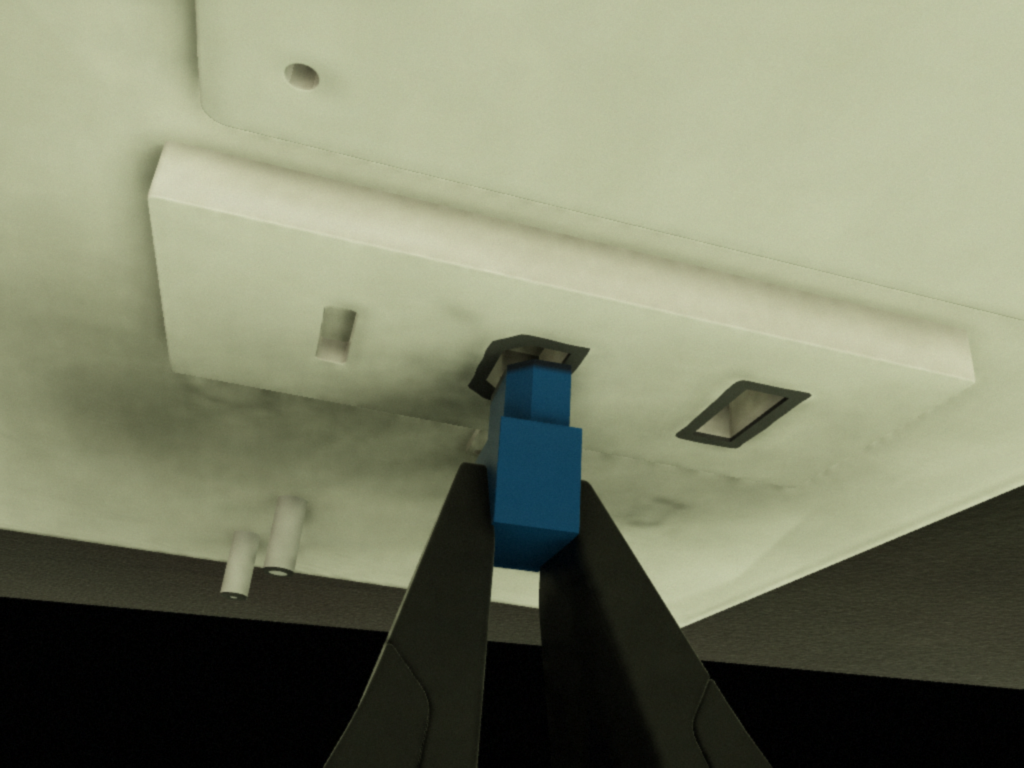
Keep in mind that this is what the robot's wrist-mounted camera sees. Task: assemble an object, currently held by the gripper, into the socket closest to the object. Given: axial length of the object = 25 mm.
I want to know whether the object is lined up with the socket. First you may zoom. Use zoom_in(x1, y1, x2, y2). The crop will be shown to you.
zoom_in(370, 240, 750, 620)
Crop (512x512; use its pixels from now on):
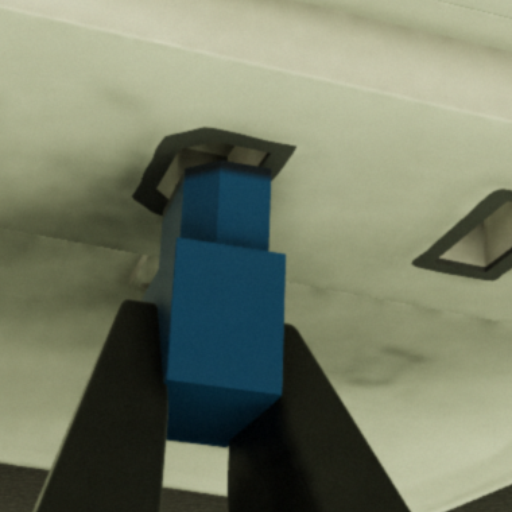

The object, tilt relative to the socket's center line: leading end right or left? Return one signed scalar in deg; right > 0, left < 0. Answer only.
-1

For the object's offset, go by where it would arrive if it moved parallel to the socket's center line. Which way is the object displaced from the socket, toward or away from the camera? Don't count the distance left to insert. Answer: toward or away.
toward

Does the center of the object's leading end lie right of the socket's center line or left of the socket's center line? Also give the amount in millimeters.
right, 0.8 mm

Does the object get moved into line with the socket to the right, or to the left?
left

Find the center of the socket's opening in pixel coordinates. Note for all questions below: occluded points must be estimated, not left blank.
(206, 179)

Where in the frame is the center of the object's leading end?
(211, 196)

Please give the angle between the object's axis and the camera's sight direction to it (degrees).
63 deg

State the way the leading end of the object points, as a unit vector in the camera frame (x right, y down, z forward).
[0.06, -0.89, 0.45]

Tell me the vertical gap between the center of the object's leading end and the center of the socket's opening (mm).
3.1 mm

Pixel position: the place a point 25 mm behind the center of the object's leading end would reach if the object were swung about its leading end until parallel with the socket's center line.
(194, 412)

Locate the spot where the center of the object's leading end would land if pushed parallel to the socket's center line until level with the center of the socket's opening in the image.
(213, 172)
